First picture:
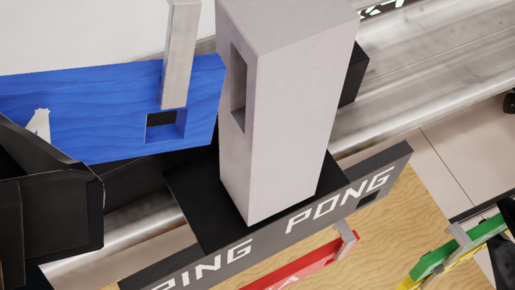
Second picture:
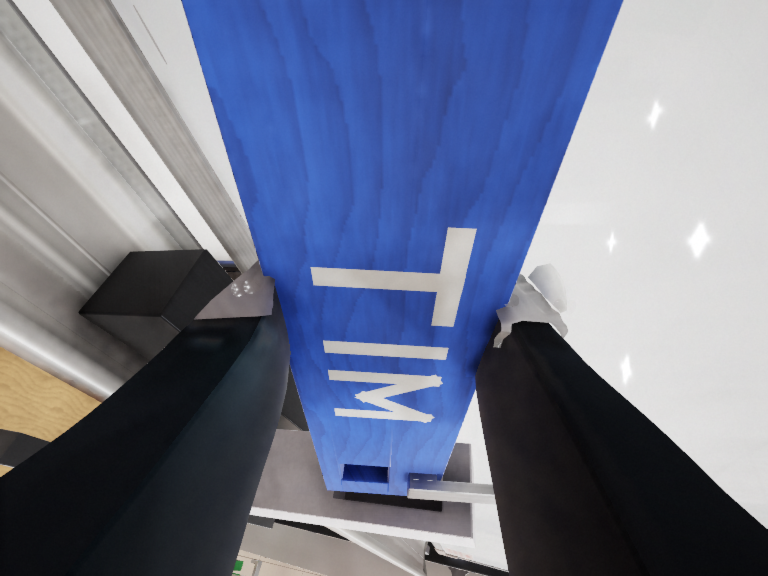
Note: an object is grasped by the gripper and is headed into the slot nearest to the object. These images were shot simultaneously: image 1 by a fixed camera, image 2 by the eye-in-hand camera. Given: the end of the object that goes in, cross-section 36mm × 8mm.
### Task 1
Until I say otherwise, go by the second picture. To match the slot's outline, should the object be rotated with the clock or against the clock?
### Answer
with
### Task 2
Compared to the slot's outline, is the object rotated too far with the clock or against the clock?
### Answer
against
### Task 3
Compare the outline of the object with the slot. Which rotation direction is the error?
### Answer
Counterclockwise
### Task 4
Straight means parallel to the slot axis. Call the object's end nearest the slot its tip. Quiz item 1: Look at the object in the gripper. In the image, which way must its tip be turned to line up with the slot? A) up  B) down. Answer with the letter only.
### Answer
A
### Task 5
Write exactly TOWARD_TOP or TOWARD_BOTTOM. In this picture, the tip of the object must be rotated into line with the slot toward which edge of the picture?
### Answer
TOWARD_TOP
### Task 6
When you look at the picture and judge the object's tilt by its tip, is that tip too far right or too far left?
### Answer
The tip is too far left.
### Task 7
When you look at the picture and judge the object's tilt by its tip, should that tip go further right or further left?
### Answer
The tip should go further right.
